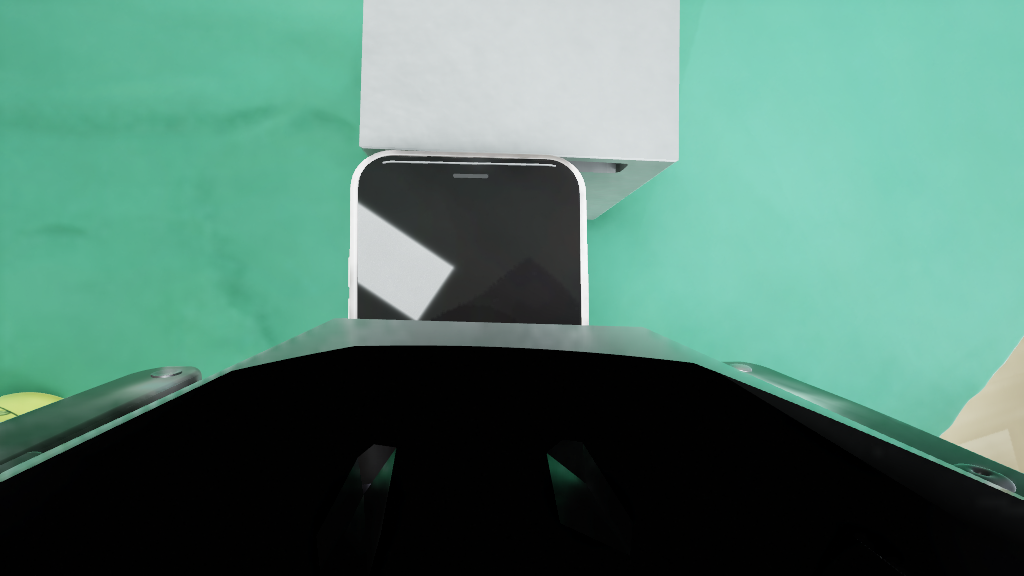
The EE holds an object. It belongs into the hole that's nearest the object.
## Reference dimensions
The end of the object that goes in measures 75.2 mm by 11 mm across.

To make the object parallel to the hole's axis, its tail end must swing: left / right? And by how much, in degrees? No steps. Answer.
1 deg left
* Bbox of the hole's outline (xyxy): [406, 153, 629, 173]
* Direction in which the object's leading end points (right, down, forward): [0.00, -1.00, 0.04]

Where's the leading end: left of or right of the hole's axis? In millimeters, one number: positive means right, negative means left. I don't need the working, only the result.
-15.9
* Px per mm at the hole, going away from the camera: 0.9
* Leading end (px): (471, 155)
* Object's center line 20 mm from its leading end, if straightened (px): (469, 216)

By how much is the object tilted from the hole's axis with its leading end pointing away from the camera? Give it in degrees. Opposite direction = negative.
1

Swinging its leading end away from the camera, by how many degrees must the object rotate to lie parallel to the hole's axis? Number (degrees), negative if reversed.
-1
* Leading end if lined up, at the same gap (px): (518, 167)

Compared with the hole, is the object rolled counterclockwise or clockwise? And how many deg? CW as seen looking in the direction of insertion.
1 deg clockwise
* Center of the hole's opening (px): (518, 164)

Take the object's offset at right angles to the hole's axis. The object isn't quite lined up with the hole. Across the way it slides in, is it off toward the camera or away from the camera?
toward

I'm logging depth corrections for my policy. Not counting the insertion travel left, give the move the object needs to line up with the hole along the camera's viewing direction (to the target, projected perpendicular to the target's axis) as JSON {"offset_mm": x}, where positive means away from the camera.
{"offset_mm": 11.2}
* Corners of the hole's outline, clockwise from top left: (406, 153), (629, 163), (618, 173), (412, 165)
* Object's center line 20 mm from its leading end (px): (471, 216)
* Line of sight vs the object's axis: 71 deg
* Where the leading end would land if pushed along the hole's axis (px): (471, 152)
